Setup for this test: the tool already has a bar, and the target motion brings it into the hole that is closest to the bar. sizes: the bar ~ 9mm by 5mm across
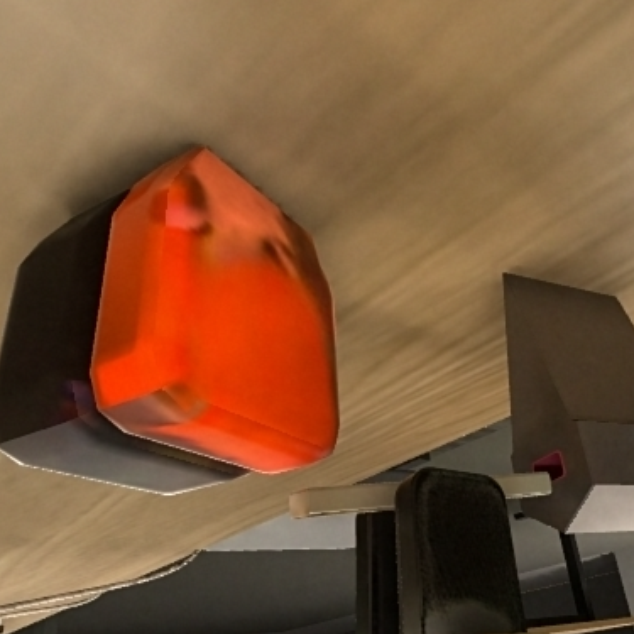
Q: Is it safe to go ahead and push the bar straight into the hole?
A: Not yet. Tilt the bar's rear end 4 deg up in the image and 4 deg away from the camera, pivoting on its leading end. Turn it 11 deg counterclockwise, as seen from its rear end. Move the bar 3.5 mm up in the image. Then push it straight in.
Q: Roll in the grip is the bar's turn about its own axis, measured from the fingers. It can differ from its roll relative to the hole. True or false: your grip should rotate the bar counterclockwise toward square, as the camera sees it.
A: True
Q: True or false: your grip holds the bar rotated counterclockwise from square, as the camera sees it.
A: False
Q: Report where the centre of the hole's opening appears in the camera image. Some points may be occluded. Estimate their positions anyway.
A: (548, 469)
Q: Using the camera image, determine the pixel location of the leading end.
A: (537, 484)
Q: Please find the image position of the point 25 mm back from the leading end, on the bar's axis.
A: (451, 491)
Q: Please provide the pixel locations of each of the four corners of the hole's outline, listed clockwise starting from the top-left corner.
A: (532, 464), (558, 451), (564, 474), (537, 487)
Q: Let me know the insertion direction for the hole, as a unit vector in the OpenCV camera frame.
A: [0.86, 0.12, 0.49]
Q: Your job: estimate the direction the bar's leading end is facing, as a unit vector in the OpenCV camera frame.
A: [0.82, 0.07, 0.56]
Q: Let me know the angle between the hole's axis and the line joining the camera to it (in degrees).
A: 49 deg
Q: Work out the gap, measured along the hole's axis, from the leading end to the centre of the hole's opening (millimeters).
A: 3.3 mm
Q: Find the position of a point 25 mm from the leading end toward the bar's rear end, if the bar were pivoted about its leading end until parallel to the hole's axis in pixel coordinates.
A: (446, 483)
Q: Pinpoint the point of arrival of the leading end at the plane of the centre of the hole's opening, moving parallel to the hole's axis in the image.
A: (548, 484)
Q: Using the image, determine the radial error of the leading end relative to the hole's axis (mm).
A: 3.5 mm
